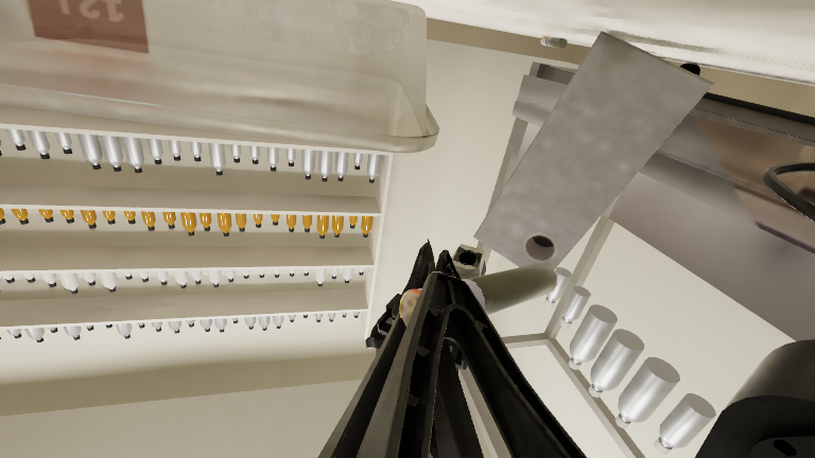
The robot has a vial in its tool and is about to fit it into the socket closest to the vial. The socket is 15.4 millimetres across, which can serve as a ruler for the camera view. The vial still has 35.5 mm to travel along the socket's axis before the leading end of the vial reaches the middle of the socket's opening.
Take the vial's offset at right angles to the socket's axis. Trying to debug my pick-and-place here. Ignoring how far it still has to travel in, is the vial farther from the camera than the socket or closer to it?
Closer
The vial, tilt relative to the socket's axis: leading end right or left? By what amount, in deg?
22 degrees right
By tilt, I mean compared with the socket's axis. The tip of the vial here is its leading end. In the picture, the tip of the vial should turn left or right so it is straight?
left
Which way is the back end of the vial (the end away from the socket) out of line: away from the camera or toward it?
Toward it
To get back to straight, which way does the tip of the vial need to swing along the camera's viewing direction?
Toward the camera
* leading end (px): (542, 278)
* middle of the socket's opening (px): (539, 248)
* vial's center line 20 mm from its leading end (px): (520, 284)
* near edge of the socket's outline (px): (544, 236)
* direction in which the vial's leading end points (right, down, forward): [0.74, -0.04, 0.68]
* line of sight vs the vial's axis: 29 degrees
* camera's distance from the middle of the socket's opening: 21.4 cm
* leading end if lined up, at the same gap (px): (525, 279)
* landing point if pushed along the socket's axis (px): (554, 246)
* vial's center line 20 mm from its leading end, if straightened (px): (533, 301)
